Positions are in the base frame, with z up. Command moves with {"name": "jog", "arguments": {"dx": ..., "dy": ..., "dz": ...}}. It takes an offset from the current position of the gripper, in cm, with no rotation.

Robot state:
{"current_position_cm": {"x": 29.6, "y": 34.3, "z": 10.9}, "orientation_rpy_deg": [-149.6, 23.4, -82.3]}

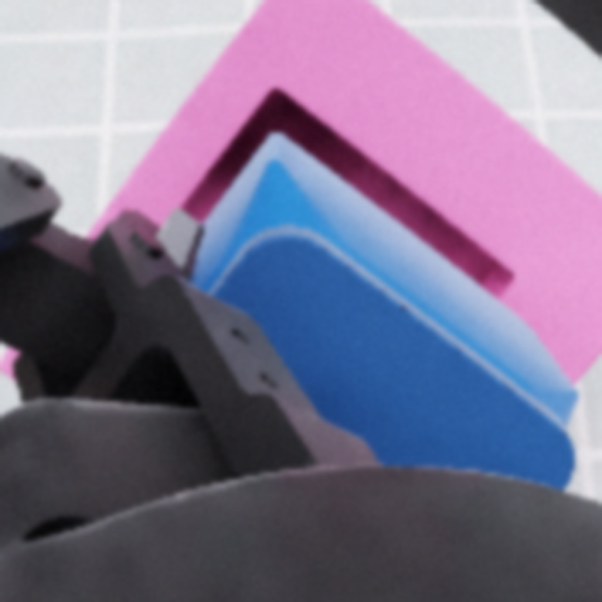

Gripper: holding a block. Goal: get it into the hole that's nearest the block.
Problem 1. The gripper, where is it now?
{"x": 29.6, "y": 34.3, "z": 10.9}

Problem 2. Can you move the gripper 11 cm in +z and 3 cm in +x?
{"name": "jog", "arguments": {"dx": 3.0, "dy": 0.0, "dz": 11.0}}

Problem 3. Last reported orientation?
[-149.6, 23.4, -82.3]
